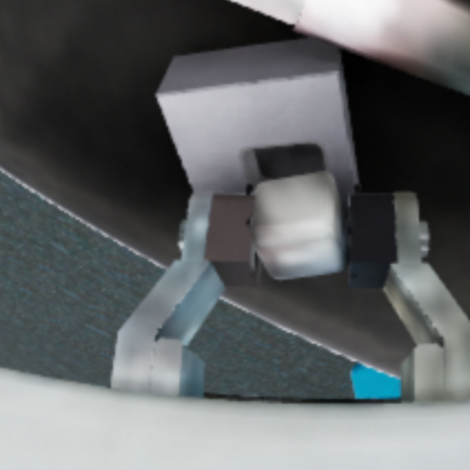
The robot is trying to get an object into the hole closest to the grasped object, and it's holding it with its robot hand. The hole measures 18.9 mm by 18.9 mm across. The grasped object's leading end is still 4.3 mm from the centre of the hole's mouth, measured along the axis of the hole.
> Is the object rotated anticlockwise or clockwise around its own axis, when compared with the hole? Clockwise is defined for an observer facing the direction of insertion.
Anticlockwise
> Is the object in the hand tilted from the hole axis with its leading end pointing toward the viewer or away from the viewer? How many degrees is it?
Toward, 4 deg
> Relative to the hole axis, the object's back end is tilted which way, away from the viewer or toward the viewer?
Away
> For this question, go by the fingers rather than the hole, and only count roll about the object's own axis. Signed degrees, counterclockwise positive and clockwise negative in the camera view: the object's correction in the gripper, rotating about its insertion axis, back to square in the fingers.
-14°
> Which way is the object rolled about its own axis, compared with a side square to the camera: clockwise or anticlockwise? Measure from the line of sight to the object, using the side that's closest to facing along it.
Anticlockwise
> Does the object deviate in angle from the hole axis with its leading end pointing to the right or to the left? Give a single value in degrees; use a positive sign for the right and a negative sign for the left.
-1
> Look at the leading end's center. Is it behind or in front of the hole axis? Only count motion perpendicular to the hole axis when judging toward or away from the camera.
Behind
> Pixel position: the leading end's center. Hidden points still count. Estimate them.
x=302, y=196
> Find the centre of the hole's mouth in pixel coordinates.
x=287, y=176
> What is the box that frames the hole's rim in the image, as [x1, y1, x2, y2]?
[239, 141, 331, 207]
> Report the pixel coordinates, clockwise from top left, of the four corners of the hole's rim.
x=239, y=150, x=320, y=141, x=331, y=201, x=257, y=207
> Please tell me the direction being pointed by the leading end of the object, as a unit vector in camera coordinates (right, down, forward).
[0.03, -0.64, 0.77]
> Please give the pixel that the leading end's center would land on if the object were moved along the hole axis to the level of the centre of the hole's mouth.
x=303, y=183
